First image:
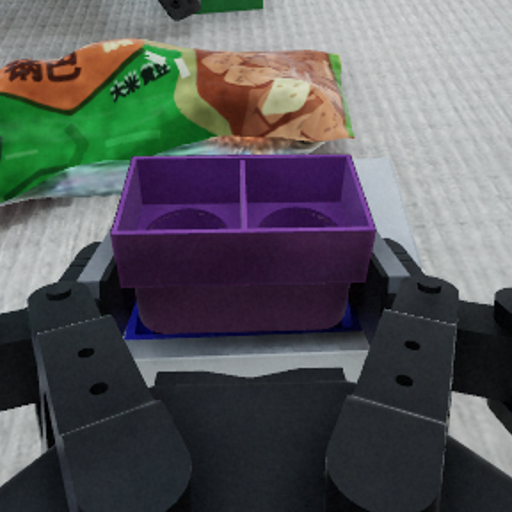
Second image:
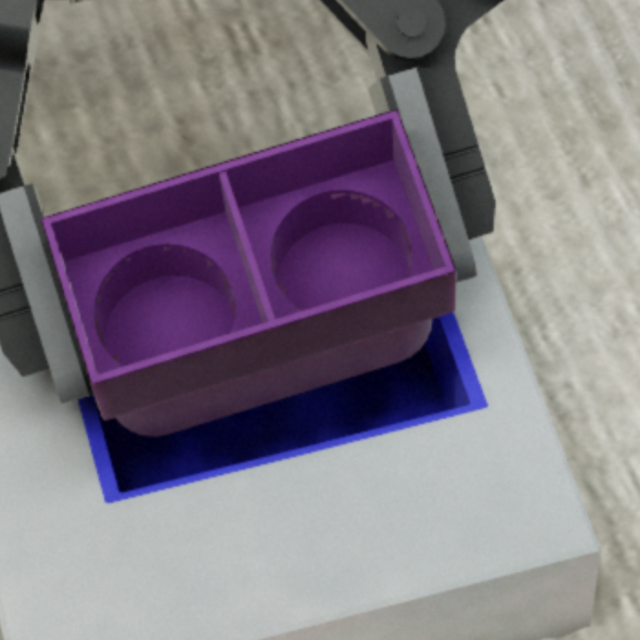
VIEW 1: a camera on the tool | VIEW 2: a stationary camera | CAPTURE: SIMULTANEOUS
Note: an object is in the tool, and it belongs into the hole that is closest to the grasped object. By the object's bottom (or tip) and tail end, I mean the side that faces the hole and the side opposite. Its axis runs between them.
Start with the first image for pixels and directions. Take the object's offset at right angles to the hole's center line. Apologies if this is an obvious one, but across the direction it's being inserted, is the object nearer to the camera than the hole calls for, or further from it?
nearer
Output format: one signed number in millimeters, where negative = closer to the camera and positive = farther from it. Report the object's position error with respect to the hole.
-6.5
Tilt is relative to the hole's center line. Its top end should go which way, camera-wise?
Toward the camera.
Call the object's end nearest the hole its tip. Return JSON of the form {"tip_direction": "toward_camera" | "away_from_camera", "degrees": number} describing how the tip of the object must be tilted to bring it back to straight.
{"tip_direction": "away_from_camera", "degrees": 10}
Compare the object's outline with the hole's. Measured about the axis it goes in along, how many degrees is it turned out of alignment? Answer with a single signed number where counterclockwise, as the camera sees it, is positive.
+2 degrees
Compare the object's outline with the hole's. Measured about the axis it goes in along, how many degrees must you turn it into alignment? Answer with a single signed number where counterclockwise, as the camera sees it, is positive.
-2 degrees
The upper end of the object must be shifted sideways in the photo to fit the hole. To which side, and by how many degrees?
Left, 5°
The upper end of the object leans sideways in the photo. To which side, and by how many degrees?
Right, 5°
